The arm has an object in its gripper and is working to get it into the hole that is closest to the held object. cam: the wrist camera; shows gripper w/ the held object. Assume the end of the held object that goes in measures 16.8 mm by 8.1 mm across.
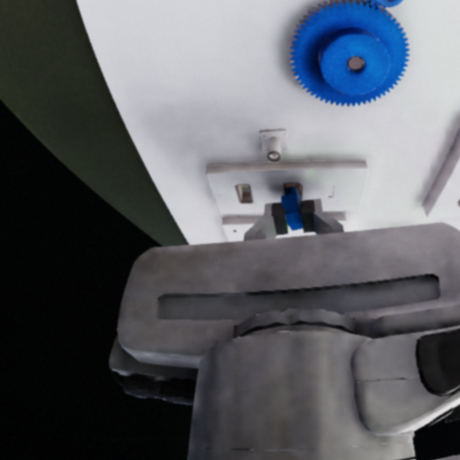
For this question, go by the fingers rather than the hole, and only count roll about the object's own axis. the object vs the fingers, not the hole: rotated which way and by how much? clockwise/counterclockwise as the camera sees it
counterclockwise, 15°
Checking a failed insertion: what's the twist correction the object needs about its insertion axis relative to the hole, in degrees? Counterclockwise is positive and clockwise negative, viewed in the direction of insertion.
-19°
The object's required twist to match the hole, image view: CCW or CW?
CW
